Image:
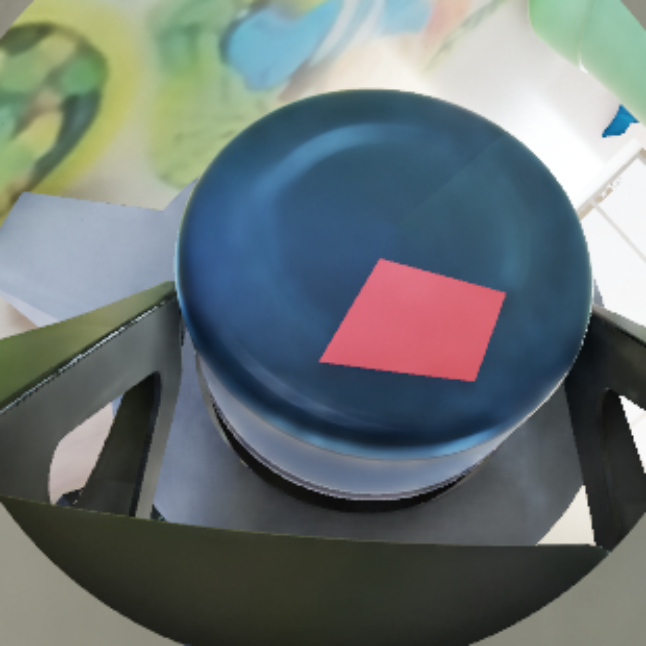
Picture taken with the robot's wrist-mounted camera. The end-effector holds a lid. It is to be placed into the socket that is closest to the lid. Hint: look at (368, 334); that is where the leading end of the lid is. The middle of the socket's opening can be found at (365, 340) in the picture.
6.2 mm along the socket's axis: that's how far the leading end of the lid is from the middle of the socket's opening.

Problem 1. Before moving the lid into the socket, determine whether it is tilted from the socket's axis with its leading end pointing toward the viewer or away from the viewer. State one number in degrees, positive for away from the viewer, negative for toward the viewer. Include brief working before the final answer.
If it were straight, the lid would be seen about 17° from end-on
It's seen about 26° from end-on
Its rear end leans 26 - 17 = 9° away from the viewer, so its leading end points toward the viewer
So: -9

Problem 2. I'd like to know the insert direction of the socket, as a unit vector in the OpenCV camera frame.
[-0.10, 0.34, 0.93]

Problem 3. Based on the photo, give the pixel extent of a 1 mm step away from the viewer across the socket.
4.3

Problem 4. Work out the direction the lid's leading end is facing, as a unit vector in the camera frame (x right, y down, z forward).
[-0.15, 0.47, 0.87]

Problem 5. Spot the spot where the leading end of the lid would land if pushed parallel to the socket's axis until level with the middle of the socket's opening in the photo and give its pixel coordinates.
(367, 343)

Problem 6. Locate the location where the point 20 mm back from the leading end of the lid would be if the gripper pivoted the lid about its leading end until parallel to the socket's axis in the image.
(375, 302)
